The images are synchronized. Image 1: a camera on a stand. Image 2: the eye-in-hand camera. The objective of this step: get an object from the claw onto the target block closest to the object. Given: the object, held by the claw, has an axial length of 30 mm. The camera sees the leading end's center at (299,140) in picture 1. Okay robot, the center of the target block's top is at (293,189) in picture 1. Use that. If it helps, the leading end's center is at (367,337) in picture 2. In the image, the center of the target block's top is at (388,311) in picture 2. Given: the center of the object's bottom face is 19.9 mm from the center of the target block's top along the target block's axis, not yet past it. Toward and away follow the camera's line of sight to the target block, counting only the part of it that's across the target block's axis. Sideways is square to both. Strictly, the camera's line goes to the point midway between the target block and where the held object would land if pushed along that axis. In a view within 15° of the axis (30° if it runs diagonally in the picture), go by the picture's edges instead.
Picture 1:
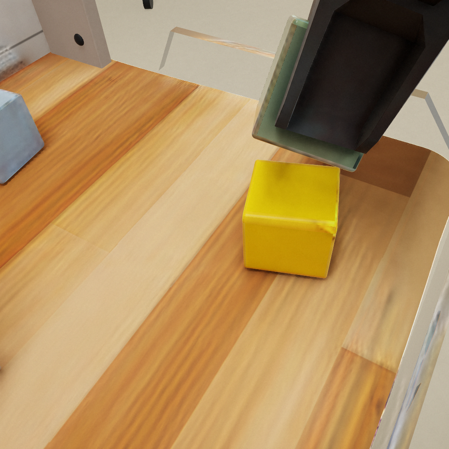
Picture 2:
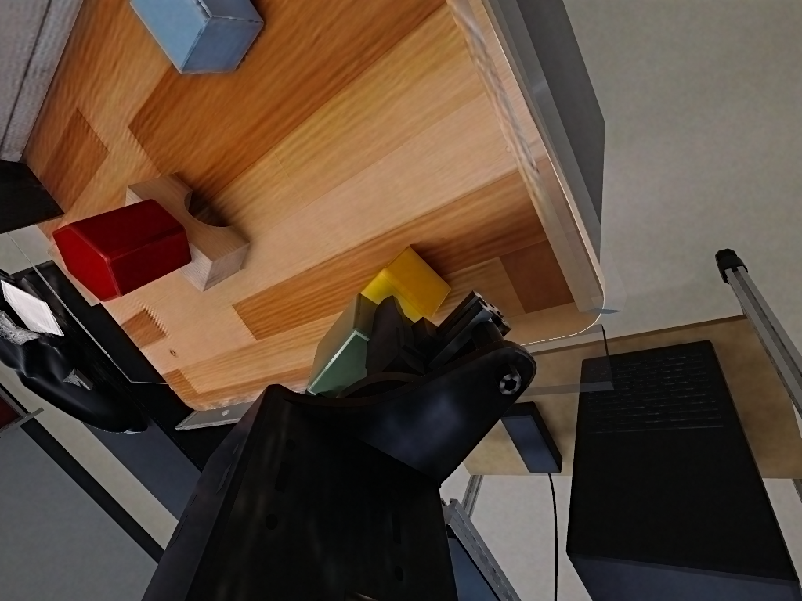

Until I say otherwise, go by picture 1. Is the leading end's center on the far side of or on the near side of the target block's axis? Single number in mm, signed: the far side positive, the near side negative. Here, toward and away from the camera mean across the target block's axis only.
0.3
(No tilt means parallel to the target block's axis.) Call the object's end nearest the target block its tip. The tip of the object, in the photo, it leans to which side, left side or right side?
left
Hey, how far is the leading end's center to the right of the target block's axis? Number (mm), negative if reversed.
0.5
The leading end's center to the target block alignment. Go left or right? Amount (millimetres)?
0.5 mm left
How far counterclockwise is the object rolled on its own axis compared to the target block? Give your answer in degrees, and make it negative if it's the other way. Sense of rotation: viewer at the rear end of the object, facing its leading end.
3
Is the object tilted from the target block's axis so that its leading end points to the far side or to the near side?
Near side
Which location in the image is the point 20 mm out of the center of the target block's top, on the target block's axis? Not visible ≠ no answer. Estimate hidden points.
(298,141)
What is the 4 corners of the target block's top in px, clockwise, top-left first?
(255,156), (341,164), (338,227), (241,216)
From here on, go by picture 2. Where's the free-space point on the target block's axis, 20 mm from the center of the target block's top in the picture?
(366,336)
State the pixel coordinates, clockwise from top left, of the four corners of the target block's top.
(381,270), (431,319), (394,348), (348,304)
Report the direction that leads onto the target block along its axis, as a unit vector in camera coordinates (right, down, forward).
[0.42, -0.49, 0.77]
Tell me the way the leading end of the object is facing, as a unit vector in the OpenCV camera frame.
[-0.06, -0.41, 0.91]
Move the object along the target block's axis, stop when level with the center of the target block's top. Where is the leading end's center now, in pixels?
(389,312)
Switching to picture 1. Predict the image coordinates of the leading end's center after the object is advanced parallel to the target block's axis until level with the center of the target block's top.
(295,188)
